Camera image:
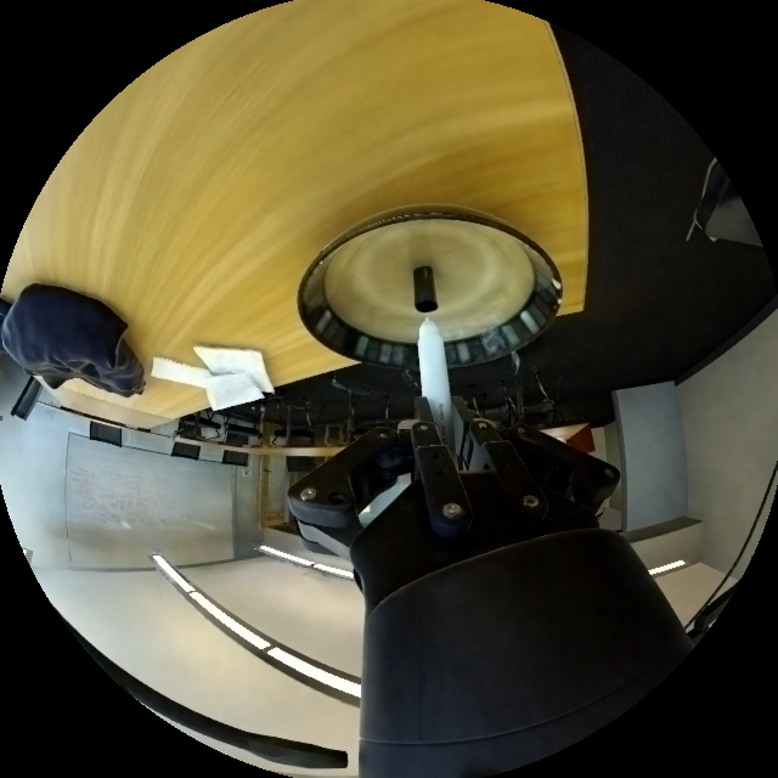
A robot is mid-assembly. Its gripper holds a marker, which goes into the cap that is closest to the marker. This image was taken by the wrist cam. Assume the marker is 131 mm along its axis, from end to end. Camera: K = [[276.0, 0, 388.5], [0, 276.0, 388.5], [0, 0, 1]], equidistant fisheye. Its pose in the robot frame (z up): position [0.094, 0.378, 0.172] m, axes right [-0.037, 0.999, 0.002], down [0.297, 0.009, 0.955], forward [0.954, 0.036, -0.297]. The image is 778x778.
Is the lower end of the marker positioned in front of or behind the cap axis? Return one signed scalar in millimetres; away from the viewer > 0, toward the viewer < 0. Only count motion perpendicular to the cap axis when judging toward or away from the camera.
4.2
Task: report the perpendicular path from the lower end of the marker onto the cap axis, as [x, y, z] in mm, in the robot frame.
[-4.2, -0.7, 0.0]
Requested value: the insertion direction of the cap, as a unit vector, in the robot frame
[0.00, 0.00, -1.00]
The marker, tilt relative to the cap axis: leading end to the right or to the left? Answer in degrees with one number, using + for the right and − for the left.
-2.4
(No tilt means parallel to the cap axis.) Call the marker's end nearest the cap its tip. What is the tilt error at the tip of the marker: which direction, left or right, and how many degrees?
Left, 2.4°
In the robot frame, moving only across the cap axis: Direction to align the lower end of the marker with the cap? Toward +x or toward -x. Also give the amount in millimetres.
-x, 4.2 mm
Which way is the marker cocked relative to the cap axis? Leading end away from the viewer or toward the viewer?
Away
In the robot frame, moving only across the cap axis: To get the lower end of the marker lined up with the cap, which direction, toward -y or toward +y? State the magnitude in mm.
-y, 0.7 mm
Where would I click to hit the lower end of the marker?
(427, 318)
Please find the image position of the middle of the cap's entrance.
(426, 306)
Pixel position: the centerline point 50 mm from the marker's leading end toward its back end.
(433, 371)
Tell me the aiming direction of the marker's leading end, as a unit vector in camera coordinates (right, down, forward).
[-0.01, -0.87, 0.49]
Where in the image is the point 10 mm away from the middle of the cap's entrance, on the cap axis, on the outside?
(427, 317)
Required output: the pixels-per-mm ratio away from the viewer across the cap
0.7
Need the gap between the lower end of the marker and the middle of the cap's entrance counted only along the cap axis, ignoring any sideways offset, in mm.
8.4 mm
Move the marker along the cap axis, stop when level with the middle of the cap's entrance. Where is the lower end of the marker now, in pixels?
(426, 309)
